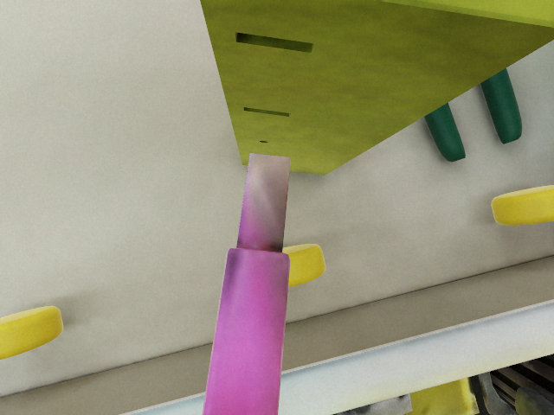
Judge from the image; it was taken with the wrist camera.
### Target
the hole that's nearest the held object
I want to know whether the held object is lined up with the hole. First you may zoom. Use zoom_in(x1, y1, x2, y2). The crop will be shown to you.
zoom_in(140, 90, 380, 330)
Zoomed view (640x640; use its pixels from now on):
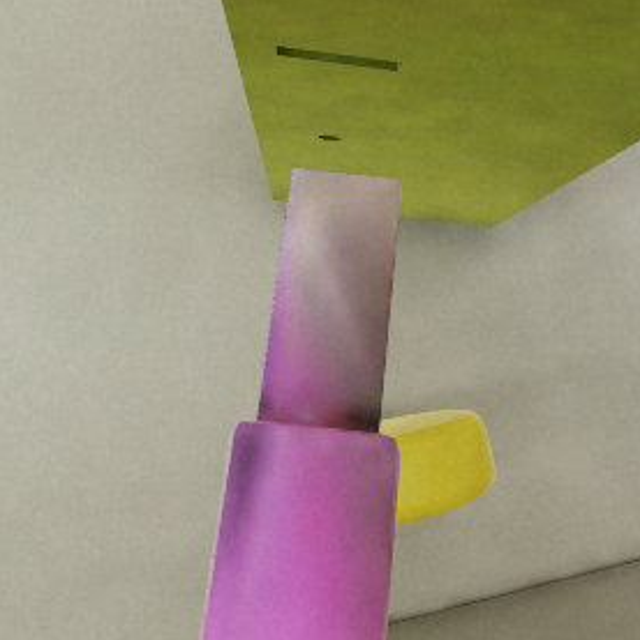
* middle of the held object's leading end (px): x=347, y=176
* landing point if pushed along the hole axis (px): x=361, y=53
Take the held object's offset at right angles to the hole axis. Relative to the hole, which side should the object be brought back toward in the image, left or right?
Left
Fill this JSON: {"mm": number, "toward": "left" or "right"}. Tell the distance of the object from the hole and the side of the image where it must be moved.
{"mm": 2.3, "toward": "left"}
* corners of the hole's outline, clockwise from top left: x=275, y=45, x=401, y=62, x=398, y=71, x=276, y=55
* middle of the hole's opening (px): x=338, y=58
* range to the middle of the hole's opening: 10.4 cm
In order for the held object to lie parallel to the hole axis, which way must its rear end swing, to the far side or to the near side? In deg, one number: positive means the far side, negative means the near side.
21
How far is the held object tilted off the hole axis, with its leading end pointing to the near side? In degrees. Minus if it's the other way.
-21
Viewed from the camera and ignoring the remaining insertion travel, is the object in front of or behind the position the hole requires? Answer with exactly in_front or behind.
in_front
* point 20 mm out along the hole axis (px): x=315, y=250
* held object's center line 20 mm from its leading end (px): x=325, y=364
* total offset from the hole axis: 3.7 mm
